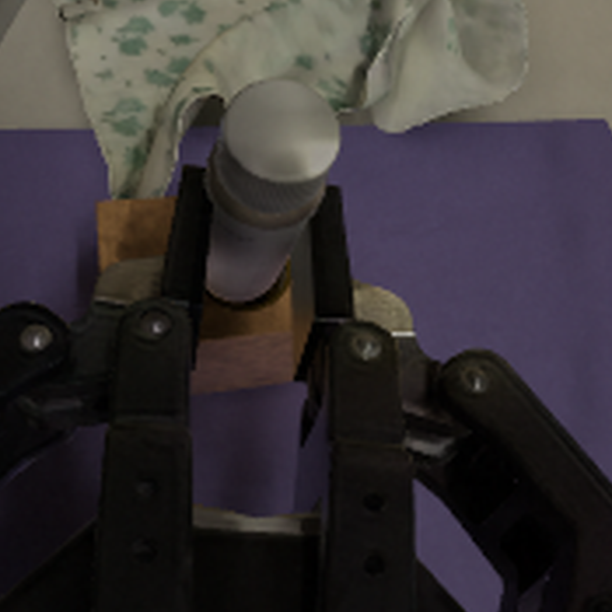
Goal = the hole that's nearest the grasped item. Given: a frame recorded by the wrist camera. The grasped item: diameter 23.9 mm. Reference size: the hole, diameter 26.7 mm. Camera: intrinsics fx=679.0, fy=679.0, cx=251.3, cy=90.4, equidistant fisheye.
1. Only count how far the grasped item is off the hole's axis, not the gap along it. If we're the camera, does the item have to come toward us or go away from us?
away from us

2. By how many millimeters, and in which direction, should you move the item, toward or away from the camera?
9 mm away from the camera

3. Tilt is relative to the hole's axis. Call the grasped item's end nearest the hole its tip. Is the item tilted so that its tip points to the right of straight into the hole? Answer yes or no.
no

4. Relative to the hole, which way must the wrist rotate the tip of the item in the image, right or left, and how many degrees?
Right, 2 degrees

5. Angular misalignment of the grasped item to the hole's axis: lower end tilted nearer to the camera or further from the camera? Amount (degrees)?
10° further

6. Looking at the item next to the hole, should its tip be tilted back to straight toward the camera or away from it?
Its tip should be tilted back toward the camera.

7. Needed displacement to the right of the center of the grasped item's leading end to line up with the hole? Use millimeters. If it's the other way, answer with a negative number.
+2

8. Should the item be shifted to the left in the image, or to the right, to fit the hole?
It should be shifted to the right.

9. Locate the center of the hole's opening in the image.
(243, 267)

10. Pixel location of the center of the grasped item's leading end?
(236, 262)

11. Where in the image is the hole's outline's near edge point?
(234, 305)

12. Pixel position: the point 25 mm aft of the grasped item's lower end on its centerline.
(246, 231)

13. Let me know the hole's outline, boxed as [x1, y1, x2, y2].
[199, 229, 286, 306]

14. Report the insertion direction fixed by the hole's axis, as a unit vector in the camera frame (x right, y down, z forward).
[-0.12, 0.67, 0.73]

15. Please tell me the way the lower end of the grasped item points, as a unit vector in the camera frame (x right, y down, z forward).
[-0.12, 0.52, 0.84]

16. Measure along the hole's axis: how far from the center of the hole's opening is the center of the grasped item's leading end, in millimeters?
18 mm

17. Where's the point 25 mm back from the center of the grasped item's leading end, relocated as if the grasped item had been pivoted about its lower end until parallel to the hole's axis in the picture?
(246, 214)

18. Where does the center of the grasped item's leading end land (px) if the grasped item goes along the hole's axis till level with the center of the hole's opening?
(229, 290)
